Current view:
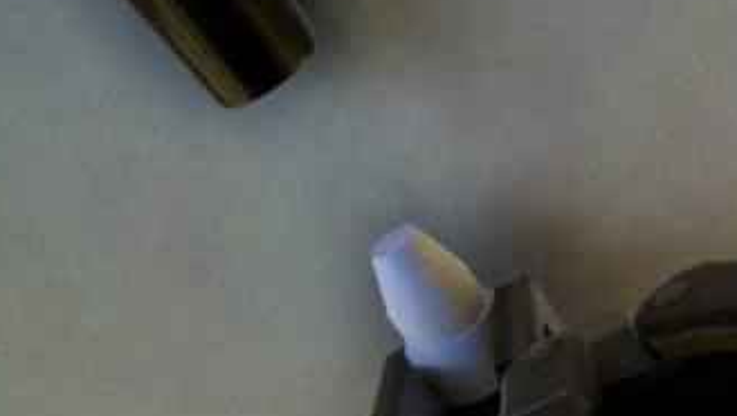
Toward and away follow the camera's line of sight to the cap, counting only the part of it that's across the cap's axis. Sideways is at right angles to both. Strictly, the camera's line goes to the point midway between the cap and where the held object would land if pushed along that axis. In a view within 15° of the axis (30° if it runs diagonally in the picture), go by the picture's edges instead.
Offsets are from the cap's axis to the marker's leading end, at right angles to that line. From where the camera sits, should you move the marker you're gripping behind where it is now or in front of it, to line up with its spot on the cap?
Behind

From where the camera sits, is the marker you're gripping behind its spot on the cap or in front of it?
In front

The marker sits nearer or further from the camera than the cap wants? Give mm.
Nearer, 3 mm.

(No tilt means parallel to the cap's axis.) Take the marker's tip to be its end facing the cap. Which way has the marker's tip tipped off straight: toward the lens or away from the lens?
Away from the lens, by 6.5°.

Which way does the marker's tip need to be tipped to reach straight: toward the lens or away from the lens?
Toward the lens, by 6.5°.

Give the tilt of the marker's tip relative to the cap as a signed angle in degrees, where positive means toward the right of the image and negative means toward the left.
+1.5°

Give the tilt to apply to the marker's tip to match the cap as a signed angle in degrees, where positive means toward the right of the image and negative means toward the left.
-1.5°

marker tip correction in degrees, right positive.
-1.5
